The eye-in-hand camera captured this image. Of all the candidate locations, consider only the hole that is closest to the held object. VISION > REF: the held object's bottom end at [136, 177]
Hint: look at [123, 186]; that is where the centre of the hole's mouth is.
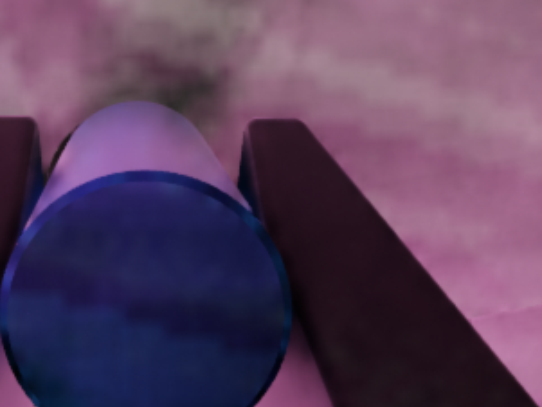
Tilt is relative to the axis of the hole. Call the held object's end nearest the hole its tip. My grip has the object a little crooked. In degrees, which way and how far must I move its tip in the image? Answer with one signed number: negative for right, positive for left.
15°
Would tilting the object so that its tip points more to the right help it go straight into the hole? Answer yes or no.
no
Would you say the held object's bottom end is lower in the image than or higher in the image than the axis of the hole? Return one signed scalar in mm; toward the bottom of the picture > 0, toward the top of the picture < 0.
-3
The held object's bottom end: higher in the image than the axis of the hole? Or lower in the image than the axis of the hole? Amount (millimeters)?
3 mm higher
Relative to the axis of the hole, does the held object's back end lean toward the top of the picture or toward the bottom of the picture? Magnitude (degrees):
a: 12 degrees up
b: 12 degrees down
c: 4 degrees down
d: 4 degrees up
d
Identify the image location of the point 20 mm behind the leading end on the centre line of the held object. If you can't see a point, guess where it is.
[139, 213]
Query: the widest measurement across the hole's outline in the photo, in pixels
155
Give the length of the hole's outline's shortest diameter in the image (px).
144
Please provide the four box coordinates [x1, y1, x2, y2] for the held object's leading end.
[60, 100, 213, 252]
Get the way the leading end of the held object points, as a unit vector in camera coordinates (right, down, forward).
[0.00, -0.14, 0.99]
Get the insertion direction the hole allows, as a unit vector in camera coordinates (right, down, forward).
[-0.26, -0.20, 0.94]
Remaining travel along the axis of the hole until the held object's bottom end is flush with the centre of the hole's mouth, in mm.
7 mm
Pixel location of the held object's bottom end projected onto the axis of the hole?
[140, 200]
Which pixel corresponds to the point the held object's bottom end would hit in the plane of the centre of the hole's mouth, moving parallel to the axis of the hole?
[119, 164]
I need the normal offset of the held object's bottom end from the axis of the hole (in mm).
3
